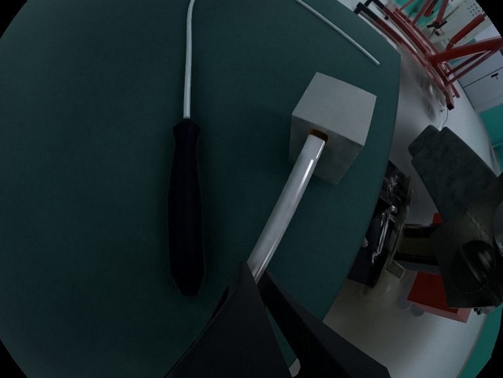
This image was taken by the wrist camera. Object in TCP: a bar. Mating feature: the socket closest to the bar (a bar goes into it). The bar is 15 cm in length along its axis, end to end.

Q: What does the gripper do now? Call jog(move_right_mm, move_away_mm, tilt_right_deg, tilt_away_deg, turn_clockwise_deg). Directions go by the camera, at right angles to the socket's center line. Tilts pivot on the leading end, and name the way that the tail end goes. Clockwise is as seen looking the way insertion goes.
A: jog(0.2, -0.4, -2, -11, 0)
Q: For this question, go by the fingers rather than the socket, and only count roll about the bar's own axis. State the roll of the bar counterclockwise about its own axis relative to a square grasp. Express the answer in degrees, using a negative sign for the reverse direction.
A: +17
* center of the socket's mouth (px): (317, 137)
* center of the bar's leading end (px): (316, 139)
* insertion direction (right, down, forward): [0.49, -0.84, 0.23]
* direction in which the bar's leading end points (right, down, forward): [0.44, -0.89, 0.05]
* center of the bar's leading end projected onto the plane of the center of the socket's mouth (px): (317, 137)
